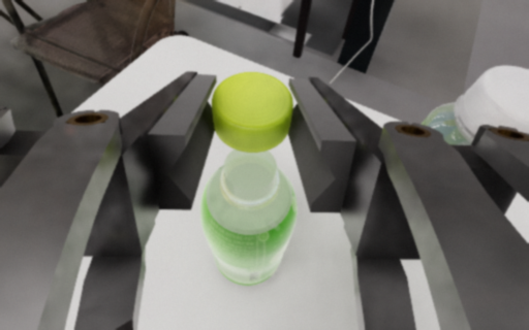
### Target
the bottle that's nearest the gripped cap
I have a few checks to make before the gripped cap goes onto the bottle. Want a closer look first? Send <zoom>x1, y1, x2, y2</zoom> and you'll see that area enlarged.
<zoom>160, 60, 320, 220</zoom>
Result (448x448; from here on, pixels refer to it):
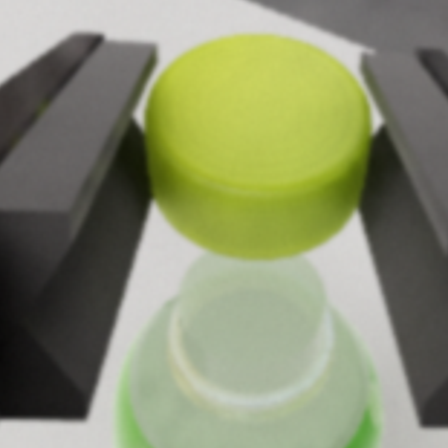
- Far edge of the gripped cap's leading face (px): (259, 94)
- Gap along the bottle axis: 30.0 mm
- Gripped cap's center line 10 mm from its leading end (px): (259, 122)
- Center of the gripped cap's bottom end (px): (257, 172)
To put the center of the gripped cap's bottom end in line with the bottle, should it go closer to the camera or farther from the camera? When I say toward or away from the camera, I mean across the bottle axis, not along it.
Closer
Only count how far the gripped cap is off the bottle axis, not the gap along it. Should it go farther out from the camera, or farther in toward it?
Farther in toward the camera, 2.9 mm.
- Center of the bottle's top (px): (252, 298)
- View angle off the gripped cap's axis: 40.3°
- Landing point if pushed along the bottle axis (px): (254, 284)
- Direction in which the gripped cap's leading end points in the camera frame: [-0.06, 0.52, 0.85]
